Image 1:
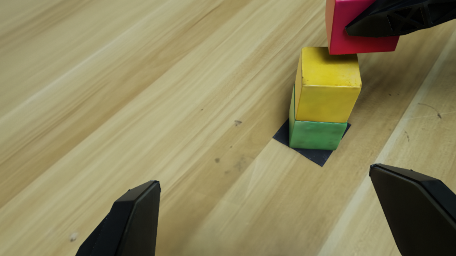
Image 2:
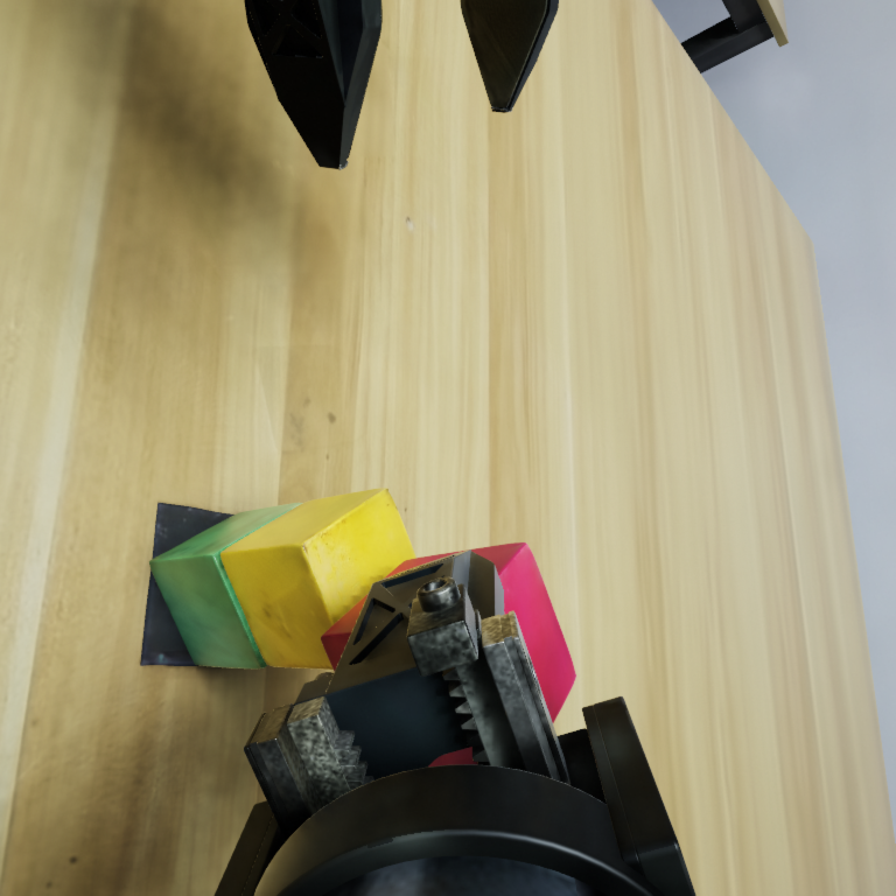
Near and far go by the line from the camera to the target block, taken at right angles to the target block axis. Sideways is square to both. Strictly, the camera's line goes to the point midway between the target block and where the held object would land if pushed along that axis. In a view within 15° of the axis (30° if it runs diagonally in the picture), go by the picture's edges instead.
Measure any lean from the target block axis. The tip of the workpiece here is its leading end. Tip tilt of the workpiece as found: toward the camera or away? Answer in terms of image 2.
As found, the tip is tilted 6° toward the camera.

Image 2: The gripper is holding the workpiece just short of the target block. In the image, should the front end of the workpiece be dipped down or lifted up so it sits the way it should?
up

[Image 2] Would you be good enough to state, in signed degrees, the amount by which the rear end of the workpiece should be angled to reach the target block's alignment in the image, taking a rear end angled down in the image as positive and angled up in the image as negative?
+3°

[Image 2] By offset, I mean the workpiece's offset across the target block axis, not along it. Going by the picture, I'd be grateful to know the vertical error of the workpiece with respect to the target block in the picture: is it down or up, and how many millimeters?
Down, 23.0 mm

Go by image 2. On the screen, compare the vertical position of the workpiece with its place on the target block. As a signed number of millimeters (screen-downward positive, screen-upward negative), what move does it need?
-23.0 mm

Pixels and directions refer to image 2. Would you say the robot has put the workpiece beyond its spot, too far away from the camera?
No

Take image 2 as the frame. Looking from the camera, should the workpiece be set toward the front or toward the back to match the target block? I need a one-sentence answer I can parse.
It should be set toward the back.
